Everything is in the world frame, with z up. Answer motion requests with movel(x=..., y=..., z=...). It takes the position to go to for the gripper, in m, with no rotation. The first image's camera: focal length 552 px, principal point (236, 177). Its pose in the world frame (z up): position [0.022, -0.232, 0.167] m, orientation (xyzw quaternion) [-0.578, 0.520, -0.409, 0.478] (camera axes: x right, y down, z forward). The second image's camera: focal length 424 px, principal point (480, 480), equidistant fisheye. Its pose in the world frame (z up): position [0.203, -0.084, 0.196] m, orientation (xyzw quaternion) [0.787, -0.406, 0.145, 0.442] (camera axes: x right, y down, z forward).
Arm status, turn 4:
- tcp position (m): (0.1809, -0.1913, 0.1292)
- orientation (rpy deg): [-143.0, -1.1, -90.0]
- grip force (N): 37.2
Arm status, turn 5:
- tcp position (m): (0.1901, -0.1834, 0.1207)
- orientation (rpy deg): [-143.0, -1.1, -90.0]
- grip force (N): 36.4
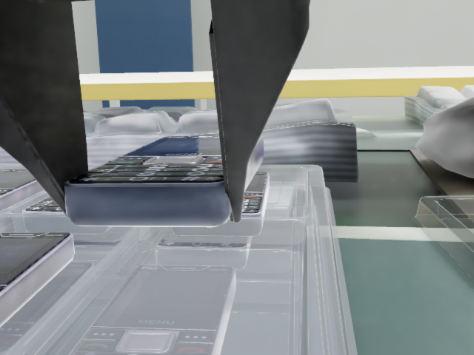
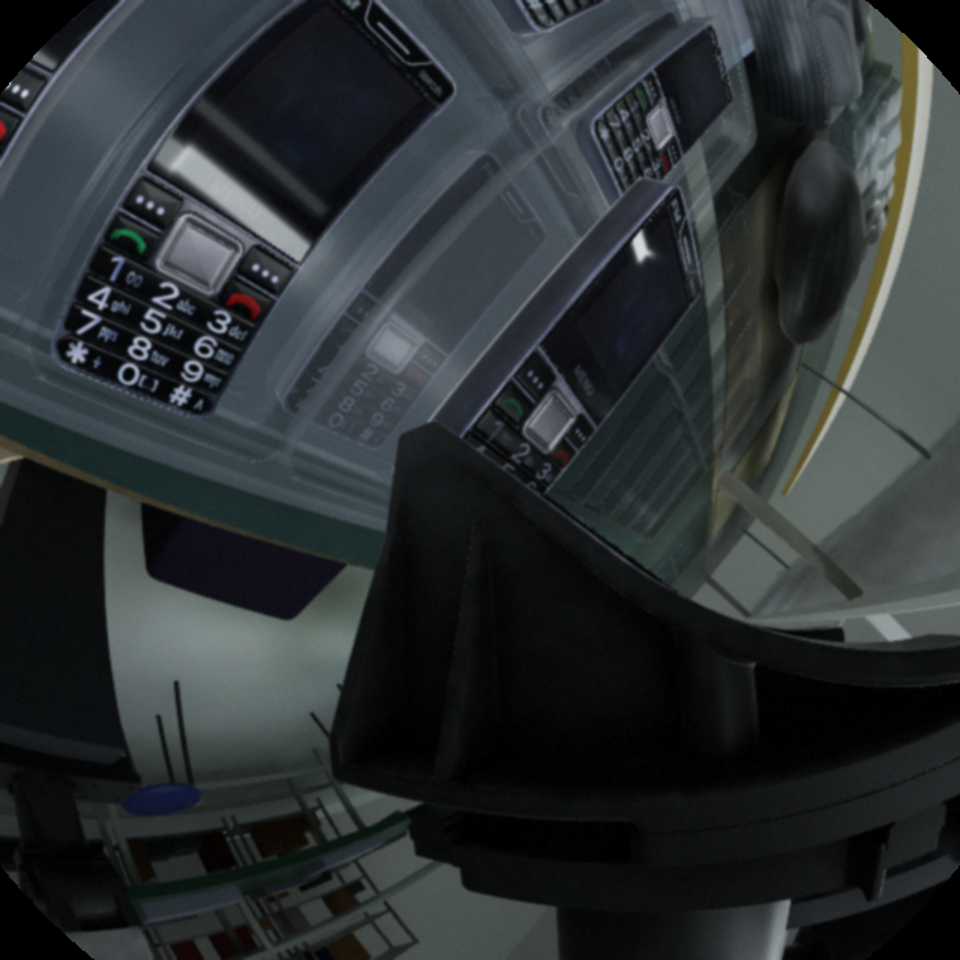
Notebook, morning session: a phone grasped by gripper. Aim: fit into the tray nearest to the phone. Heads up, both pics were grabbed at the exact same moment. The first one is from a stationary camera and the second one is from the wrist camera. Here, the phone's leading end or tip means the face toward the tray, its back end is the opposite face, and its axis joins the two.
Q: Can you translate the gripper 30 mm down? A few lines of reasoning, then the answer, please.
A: Now at (0.1901, -0.1834, 0.1207)
Move by (0.0000, 0.0000, -0.0300)
x: 0.1901 + 0.0000 = 0.1901
y: -0.1834 + 0.0000 = -0.1834
z: 0.1207 - 0.0300 = 0.0907
Answer: movel(x=0.1901, y=-0.1834, z=0.0907)
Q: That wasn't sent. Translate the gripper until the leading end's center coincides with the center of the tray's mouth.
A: movel(x=0.1795, y=-0.1906, z=0.0904)
